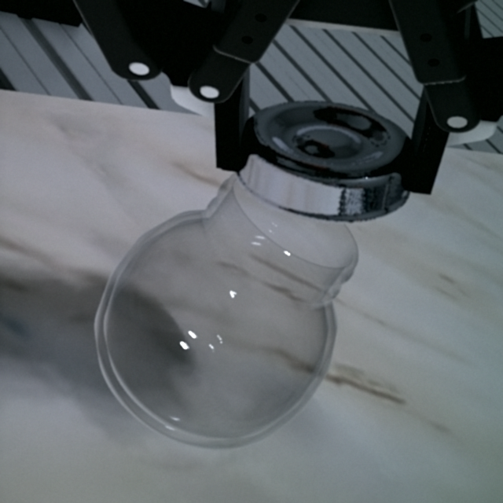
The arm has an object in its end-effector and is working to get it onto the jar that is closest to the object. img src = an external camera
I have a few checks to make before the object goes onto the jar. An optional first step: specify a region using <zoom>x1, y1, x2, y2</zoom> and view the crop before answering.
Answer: <zoom>170, 70, 480, 380</zoom>
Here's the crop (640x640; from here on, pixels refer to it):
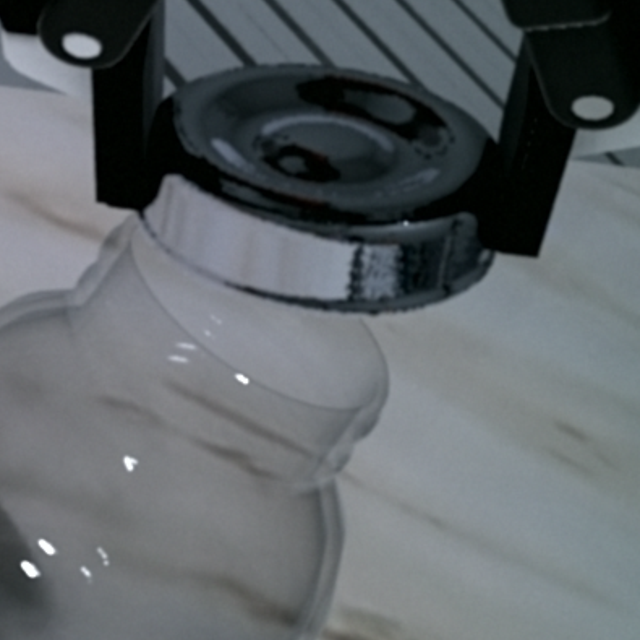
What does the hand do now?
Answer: Swing the object's top 24° right and 9° to the far side, pivoting on its lower end. Then guide it straight on.
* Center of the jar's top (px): x=259, y=306
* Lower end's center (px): x=315, y=224
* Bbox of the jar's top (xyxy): [121, 200, 392, 416]
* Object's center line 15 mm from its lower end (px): x=328, y=131
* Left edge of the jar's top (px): x=127, y=212
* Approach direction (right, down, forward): [-0.51, 0.73, 0.46]
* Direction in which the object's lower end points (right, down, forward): [-0.09, 0.84, 0.54]
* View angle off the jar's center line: 65°
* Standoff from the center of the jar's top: 16 mm
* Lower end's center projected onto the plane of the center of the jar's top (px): x=257, y=305
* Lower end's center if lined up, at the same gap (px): x=316, y=224
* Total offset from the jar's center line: 0 mm
